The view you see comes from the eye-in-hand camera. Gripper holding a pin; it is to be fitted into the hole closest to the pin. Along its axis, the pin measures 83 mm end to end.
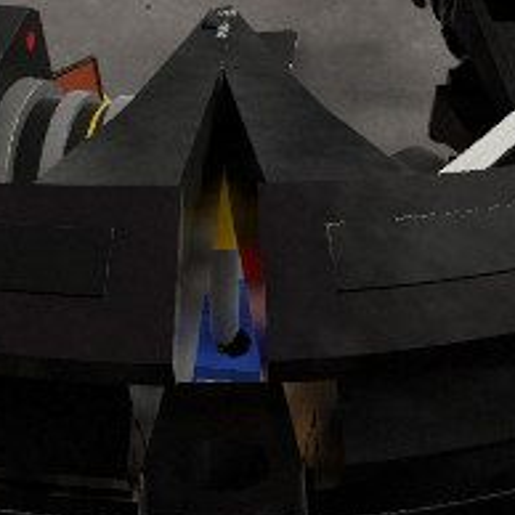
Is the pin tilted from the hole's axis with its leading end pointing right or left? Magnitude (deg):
0.9° left
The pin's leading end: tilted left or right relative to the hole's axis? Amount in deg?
0.9° left
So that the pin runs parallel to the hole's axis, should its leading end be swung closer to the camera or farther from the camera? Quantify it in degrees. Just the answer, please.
2.4° farther
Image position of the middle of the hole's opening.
[233, 342]
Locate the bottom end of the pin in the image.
[224, 338]
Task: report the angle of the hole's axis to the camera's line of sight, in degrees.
25.9
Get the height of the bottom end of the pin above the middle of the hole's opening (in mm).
1.0
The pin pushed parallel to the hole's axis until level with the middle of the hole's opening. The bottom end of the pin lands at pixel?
[224, 340]
